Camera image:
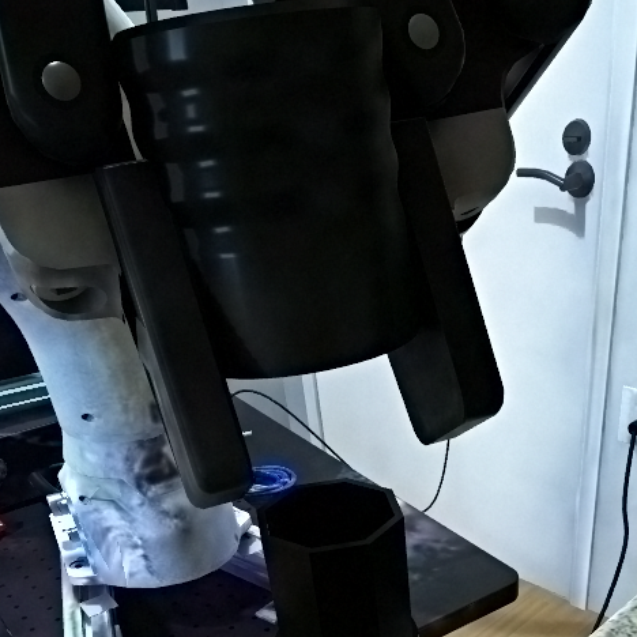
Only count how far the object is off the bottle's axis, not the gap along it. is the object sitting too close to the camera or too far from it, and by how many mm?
too close to the camera, 7.9 mm

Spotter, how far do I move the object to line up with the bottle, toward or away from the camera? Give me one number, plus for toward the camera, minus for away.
-7.9 mm

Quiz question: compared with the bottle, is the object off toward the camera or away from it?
Toward it

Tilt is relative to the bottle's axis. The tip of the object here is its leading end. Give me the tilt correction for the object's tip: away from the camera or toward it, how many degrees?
Away from the camera, 5°

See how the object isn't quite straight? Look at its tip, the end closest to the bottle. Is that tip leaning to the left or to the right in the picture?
Right

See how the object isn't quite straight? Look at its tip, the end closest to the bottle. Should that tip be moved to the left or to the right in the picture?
Left
